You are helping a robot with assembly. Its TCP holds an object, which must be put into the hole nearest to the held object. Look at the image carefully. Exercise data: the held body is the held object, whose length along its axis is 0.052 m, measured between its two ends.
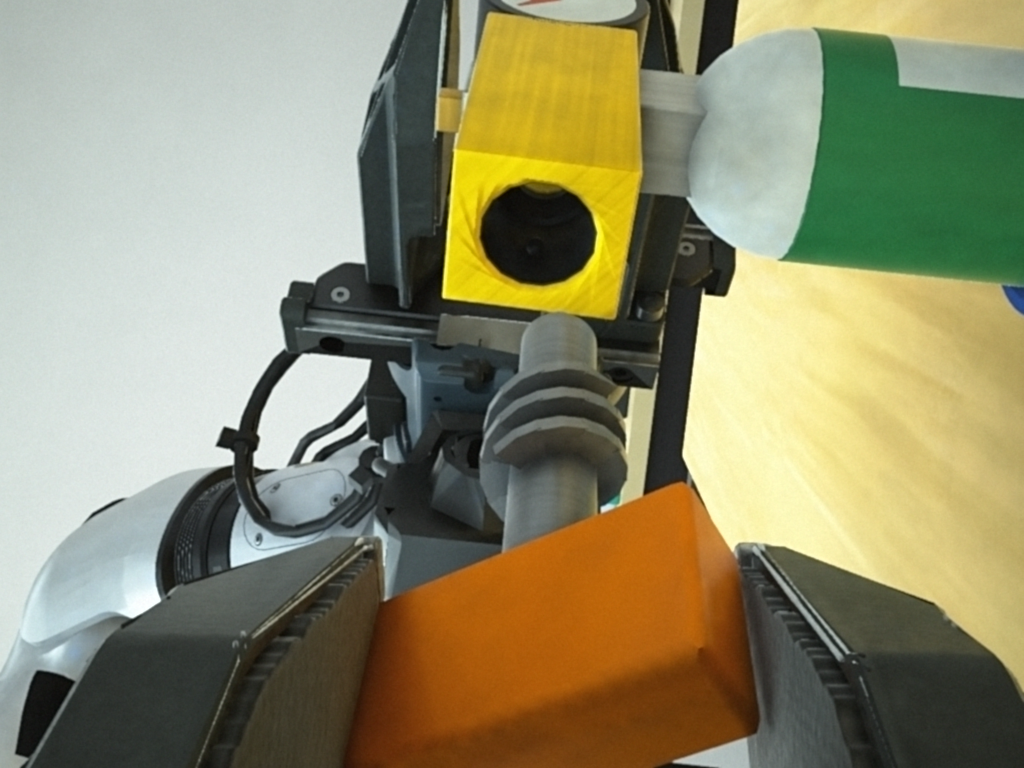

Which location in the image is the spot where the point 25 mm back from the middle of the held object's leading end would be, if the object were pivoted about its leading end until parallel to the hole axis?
(551, 495)
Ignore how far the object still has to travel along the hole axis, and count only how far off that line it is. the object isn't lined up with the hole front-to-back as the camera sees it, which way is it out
forward, toward the camera
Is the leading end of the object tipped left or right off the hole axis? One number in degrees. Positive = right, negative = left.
0
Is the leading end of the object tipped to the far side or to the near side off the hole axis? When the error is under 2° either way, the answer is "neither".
Far side
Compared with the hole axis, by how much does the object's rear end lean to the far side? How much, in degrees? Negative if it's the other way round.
-3
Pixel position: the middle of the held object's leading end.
(559, 321)
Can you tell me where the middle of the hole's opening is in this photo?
(537, 237)
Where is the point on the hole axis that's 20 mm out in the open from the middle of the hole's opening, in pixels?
(528, 341)
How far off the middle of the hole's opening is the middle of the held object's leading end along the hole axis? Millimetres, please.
18.9 mm
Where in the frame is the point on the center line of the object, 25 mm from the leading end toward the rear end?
(552, 483)
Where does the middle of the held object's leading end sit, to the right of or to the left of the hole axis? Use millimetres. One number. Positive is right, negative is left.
+2.9
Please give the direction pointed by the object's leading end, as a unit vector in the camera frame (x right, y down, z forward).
[0.06, -0.56, 0.83]
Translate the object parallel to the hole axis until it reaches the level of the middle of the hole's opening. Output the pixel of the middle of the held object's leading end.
(564, 224)
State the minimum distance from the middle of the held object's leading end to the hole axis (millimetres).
3.4 mm
